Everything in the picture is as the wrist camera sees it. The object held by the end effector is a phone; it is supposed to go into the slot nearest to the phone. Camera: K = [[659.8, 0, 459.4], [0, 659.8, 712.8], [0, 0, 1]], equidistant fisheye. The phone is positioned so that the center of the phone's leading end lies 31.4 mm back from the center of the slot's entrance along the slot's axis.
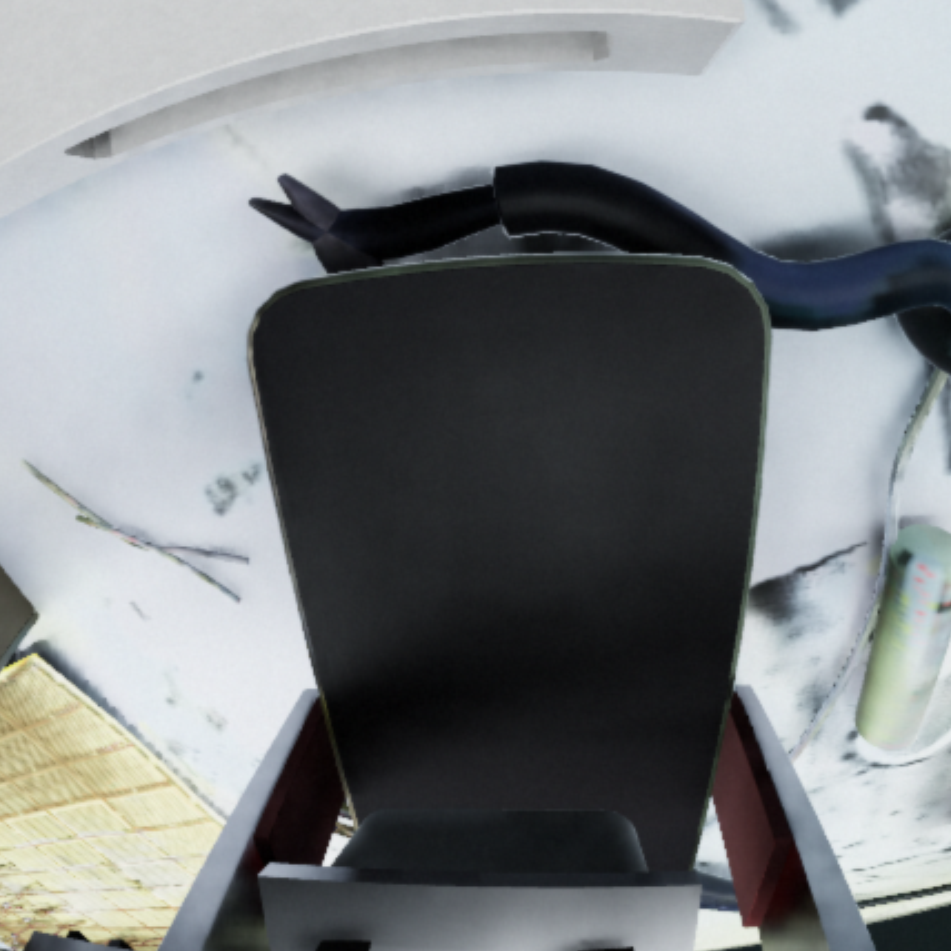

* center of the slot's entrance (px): [316, 77]
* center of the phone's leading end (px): [499, 256]
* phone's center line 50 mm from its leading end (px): [518, 556]
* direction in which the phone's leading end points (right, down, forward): [-0.09, -0.80, -0.60]
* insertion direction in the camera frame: [-0.08, -0.82, -0.56]
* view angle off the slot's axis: 68 degrees
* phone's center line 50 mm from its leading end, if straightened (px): [519, 561]
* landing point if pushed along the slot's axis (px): [481, 68]
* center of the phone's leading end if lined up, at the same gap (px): [337, 270]
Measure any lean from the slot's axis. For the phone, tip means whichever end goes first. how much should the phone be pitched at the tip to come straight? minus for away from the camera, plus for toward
-3°
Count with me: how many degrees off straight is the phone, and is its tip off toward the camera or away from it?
3 degrees, toward the camera.
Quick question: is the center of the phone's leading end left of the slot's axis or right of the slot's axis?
right
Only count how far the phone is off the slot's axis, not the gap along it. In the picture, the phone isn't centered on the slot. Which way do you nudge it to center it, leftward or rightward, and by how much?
Leftward, 23.2 mm
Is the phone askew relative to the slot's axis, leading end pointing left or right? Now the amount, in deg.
0 degrees
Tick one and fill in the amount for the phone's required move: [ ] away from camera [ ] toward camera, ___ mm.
Toward camera, 3.6 mm
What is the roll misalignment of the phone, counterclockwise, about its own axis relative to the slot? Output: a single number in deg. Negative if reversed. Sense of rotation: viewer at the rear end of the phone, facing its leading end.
-1
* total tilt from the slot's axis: 3 degrees
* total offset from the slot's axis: 23.5 mm
